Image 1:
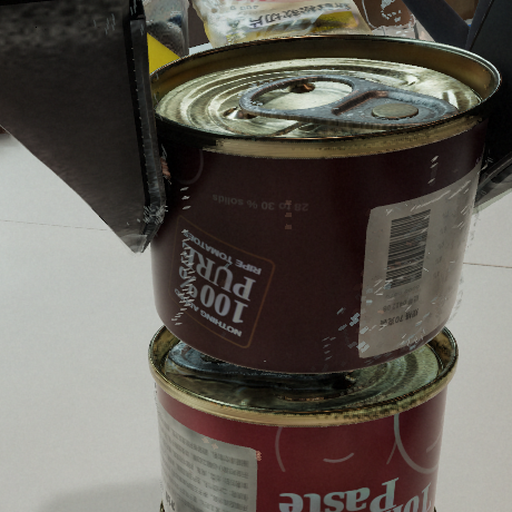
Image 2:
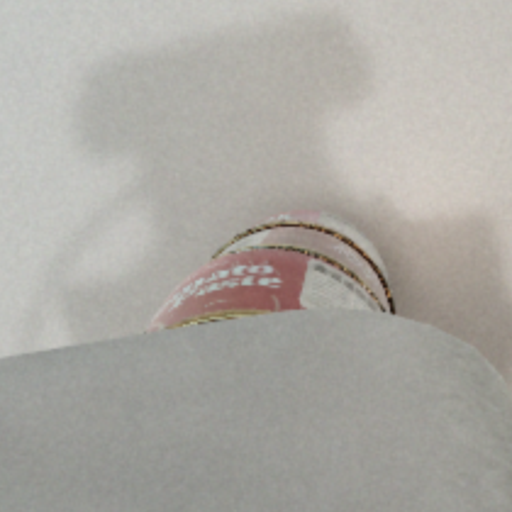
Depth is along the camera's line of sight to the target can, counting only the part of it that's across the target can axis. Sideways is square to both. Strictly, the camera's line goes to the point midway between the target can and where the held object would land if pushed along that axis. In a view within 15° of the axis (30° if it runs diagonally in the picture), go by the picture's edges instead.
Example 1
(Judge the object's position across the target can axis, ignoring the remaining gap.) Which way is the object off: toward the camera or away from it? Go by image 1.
Away from the camera, 2.9 mm.

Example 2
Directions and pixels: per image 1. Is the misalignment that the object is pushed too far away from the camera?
Yes

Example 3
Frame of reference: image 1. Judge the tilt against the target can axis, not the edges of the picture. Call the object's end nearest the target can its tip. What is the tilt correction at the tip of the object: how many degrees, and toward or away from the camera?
8° toward the camera

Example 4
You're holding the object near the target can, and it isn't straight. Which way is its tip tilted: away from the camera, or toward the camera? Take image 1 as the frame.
away

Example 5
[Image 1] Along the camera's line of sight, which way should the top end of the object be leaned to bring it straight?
Away from the camera

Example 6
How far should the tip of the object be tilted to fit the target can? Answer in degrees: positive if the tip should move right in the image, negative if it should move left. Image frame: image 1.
+2°

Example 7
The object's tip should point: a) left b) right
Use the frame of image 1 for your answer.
b

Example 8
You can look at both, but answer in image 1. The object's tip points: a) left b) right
a

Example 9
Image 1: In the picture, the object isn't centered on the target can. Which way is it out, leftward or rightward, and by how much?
Rightward, 0.6 mm
